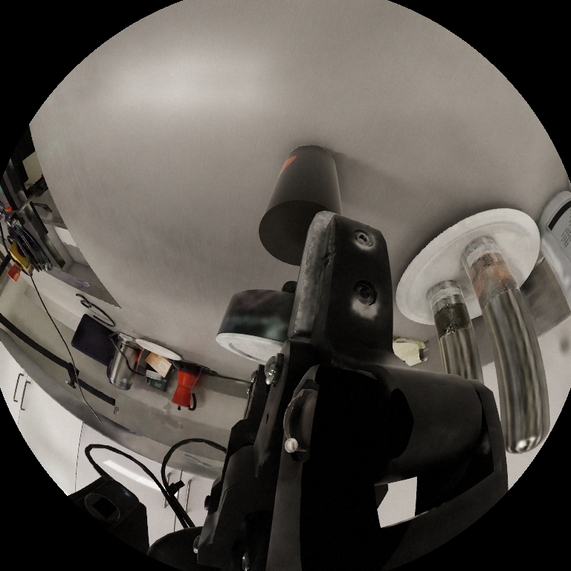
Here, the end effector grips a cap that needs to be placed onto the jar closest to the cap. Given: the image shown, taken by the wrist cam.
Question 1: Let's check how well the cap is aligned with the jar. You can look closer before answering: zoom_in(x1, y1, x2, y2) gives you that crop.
zoom_in(120, 130, 380, 390)
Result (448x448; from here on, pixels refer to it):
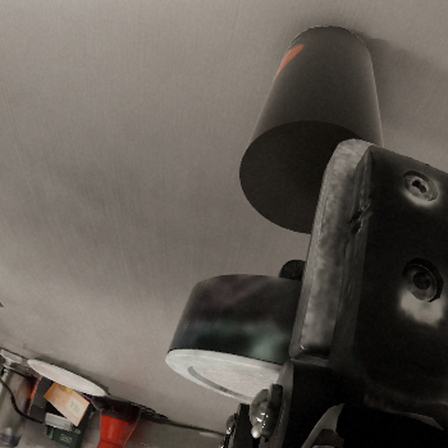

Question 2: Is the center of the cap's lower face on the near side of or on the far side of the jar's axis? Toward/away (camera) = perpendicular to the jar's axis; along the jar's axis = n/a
Near side

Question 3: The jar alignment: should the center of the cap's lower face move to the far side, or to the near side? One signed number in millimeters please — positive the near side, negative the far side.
-3
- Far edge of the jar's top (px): x=306, y=234
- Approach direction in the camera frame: [0.14, -0.80, 0.58]
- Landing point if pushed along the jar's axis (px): x=314, y=175
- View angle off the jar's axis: 41 degrees
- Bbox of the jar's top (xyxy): [239, 121, 387, 234]
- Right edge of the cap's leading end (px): x=397, y=353
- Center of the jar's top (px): x=312, y=185
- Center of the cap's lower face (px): x=293, y=331

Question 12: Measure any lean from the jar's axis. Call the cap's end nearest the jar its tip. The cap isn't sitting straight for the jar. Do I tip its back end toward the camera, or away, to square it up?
Toward
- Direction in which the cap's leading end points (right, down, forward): [0.23, -0.84, 0.48]

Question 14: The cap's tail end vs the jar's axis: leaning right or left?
Left

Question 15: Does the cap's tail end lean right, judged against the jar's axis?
No
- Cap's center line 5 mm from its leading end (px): x=287, y=356
